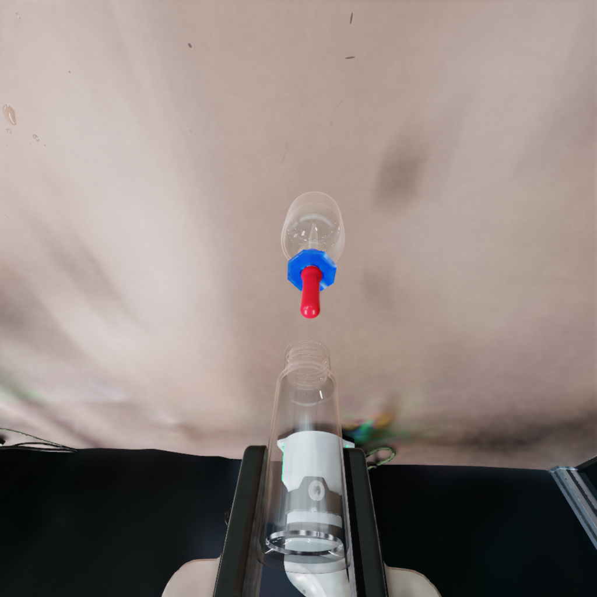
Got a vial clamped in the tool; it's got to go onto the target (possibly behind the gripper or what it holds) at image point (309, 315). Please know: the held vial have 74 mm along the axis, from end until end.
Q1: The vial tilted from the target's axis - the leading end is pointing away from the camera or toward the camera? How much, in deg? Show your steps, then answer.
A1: Leading end at (307, 354)
50 mm back along its center line: (305, 463)
If it were straight, that would be at (301, 469)
The difference has a component of 5.4 px toward the camera
At about 0.93 px/mm, that's 5.4 / 0.93 = 5.8 mm
Its back end leans asin(5.8 / 50) = 7° that way, so its leading end points away from the camera
So: 7° away

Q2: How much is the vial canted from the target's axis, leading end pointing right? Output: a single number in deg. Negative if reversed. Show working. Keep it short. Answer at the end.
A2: Leading end at (307, 354)
50 mm back along its center line: (305, 463)
If it were straight, that would be at (301, 469)
The difference has a component of 3.5 px right
At about 2.87 px/mm, that's 3.5 / 2.87 = 1.2 mm
Its back end leans asin(1.2 / 50) = 1° that way, so its leading end points left
So: -1

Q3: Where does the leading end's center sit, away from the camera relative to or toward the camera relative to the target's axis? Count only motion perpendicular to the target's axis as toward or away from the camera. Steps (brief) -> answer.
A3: Leading end at (307, 354), target at (309, 315)
Gap along the axis ≈ 34.4 mm
Pushed straight on, it lands at (309, 307)
Its miss has a component of 7.3 px toward the camera
Scale that way ≈ 1.18 px/mm
Offset = 7.3 / 1.18 = 6.2 mm
So: Toward
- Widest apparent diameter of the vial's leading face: 46 px
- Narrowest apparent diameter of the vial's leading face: 32 px
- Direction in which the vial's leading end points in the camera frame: [0.04, -0.56, 0.83]
